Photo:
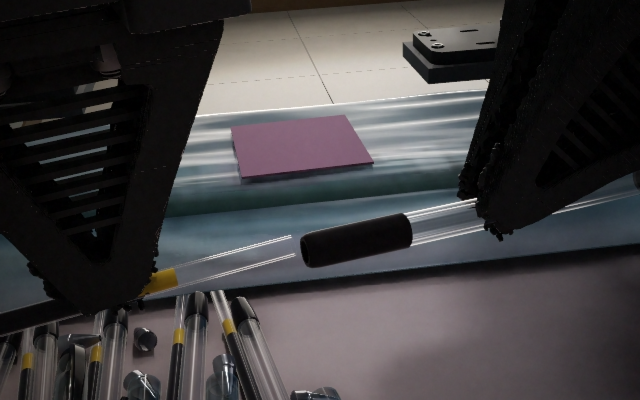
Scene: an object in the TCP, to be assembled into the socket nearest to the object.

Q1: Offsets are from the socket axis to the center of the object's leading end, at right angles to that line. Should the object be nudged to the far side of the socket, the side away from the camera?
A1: No
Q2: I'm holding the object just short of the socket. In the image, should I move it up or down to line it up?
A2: down
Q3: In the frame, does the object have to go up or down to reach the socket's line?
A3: It has to go down in the frame.
